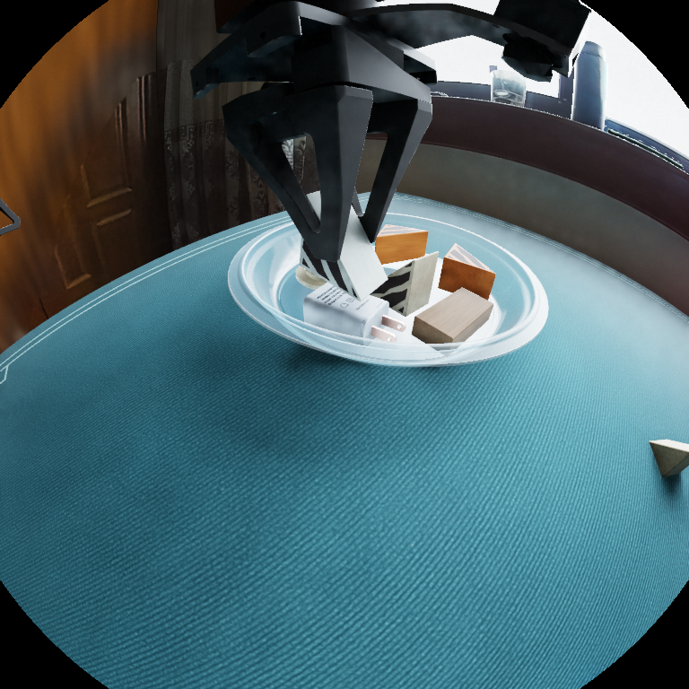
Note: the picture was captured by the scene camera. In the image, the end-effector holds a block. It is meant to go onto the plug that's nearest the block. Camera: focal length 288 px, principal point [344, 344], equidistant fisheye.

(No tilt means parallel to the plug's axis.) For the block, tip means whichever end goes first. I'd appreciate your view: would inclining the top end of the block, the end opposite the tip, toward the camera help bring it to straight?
No

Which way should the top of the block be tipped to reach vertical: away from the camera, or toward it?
away

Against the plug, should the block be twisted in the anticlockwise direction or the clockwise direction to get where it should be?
anticlockwise

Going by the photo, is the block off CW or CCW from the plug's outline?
It's off 3° CW.

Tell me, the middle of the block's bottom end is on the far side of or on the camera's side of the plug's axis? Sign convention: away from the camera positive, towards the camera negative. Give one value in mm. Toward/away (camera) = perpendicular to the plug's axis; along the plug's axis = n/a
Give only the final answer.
-0.7

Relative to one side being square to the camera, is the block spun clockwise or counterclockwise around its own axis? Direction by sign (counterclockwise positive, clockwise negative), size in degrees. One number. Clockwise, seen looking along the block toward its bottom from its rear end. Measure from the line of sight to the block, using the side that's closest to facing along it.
-30

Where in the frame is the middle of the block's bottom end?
[343, 272]

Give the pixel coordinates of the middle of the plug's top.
[346, 298]

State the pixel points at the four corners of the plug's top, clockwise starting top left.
[303, 297], [329, 279], [389, 300], [367, 321]

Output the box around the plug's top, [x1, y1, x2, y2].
[303, 279, 389, 321]

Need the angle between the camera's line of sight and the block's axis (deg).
54

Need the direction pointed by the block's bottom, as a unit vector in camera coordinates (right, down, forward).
[-0.16, 0.63, 0.76]

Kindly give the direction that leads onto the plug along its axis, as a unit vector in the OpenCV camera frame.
[-0.01, 0.76, 0.65]

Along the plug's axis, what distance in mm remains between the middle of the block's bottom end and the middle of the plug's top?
17.2 mm

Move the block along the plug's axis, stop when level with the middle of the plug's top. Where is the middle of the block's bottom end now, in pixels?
[343, 298]

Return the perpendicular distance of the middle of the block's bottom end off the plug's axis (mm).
1.7
